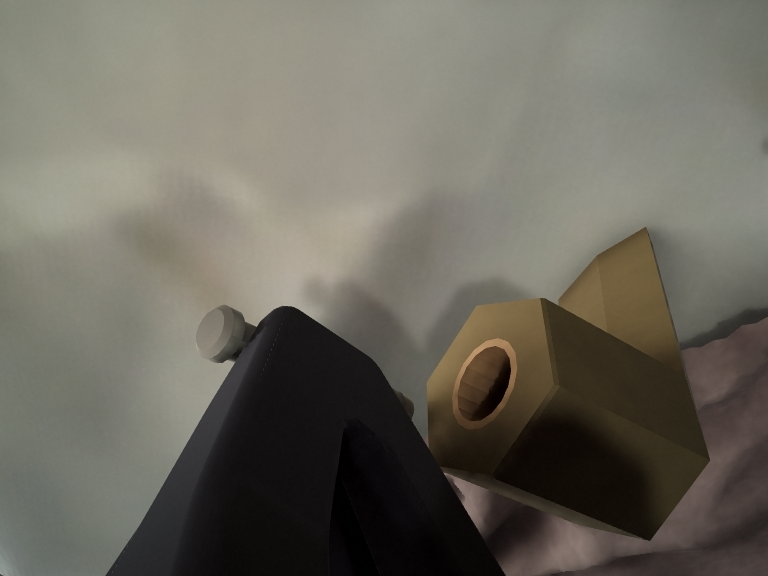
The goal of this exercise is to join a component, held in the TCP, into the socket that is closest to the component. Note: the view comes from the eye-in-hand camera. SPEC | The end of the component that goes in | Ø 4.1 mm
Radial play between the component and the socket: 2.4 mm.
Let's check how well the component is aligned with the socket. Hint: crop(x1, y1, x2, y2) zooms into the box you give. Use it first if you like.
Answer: crop(290, 230, 590, 530)
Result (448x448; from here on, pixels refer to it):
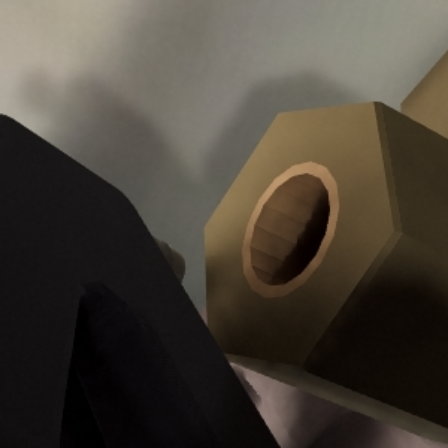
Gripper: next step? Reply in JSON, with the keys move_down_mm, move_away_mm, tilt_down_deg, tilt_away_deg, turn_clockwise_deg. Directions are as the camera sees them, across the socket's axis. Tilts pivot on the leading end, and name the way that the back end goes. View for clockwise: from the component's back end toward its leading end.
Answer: {"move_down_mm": -6.8, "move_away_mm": -8.9, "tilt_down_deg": 1, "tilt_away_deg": 17, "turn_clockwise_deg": 0}
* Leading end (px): (168, 271)
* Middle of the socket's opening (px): (288, 228)
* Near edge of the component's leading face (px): (184, 279)
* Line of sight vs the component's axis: 43°
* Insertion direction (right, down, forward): [0.81, 0.40, 0.43]
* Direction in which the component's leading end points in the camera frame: [0.64, 0.37, 0.67]
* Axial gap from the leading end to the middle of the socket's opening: 3 mm
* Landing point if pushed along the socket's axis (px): (196, 283)
